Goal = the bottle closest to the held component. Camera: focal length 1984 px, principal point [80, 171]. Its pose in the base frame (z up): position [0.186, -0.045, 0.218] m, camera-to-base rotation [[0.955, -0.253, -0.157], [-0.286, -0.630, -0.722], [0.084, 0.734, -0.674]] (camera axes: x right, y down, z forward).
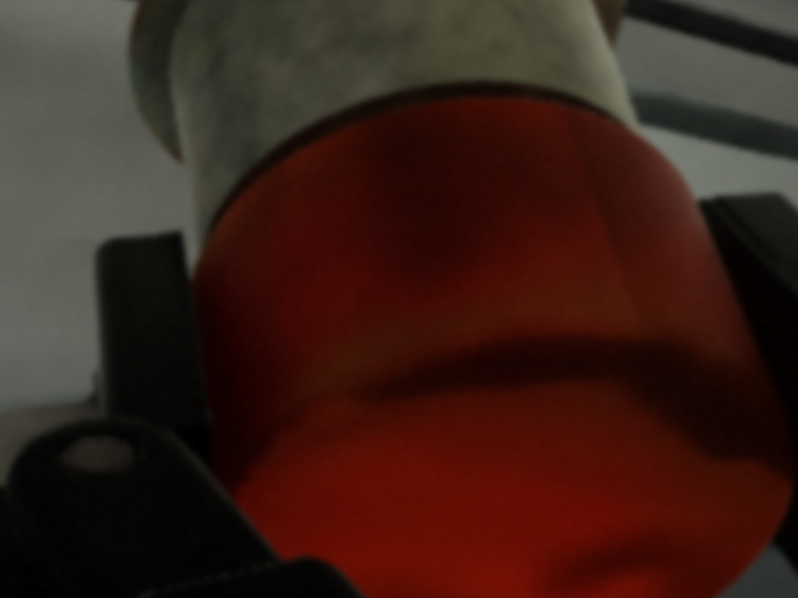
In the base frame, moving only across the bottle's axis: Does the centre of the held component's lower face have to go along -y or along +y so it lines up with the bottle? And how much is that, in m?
+y, 0.0035 m
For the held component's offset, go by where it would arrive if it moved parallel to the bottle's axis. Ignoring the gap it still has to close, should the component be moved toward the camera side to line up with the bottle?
Yes
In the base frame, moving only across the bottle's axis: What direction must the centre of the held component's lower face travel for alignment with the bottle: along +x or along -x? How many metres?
0.0000 m
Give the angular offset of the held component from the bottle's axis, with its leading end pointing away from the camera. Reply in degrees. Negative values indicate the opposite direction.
+4
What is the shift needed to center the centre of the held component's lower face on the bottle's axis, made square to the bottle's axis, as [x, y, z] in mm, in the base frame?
[0.0, 3.5, 0.0]
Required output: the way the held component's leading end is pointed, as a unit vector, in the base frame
[0.00, -0.08, -1.00]
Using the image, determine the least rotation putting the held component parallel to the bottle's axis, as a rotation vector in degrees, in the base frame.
[4, 0, 0]
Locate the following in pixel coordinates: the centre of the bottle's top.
[430, 244]
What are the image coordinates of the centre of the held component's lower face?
[442, 289]
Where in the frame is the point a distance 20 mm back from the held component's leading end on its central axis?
[494, 481]
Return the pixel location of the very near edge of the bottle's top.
[389, 91]
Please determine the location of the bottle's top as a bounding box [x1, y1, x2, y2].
[199, 80, 659, 381]
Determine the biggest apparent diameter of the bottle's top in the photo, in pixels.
467 px
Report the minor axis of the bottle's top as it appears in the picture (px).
288 px
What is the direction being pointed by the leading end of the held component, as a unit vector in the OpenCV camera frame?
[-0.06, -0.68, 0.73]
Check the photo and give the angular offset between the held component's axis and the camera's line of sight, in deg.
48°
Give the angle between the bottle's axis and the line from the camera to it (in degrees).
52°
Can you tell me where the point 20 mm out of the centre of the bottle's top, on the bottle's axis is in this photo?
[483, 444]
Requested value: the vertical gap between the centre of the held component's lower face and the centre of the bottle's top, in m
0.0022 m
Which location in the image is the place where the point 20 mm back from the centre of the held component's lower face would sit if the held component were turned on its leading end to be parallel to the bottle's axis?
[497, 492]
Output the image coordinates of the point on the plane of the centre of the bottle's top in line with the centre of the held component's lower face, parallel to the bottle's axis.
[437, 269]
